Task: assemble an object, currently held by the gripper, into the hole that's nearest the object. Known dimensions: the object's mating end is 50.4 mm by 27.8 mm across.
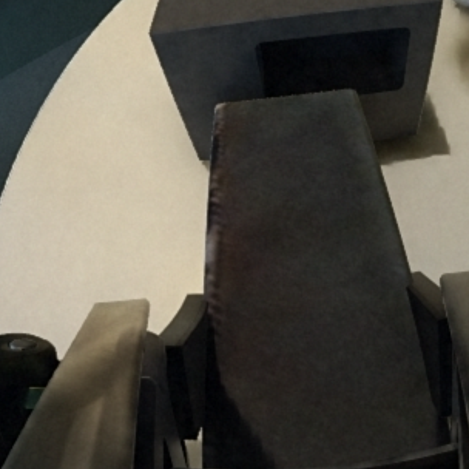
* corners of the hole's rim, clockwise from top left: [254, 43], [411, 25], [402, 89], [265, 106]
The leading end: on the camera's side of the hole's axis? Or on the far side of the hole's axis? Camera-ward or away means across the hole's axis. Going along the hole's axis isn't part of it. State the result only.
far side
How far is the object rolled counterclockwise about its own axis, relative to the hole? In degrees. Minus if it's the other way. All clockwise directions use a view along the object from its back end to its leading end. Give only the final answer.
0
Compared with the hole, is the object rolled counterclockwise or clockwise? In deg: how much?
0 degrees
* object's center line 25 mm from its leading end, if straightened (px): [294, 178]
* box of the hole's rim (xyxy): [254, 25, 411, 106]
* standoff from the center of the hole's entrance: 9 mm
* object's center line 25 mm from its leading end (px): [294, 173]
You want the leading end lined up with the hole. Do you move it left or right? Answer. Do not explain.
right
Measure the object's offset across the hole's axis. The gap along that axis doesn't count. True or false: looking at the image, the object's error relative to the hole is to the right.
False
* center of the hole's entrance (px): [335, 68]
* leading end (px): [288, 121]
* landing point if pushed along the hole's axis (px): [286, 103]
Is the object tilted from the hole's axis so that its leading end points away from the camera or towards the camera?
away
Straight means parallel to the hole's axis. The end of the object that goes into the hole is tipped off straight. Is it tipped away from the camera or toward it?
away
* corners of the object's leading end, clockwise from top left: [214, 101], [354, 84], [354, 137], [229, 153]
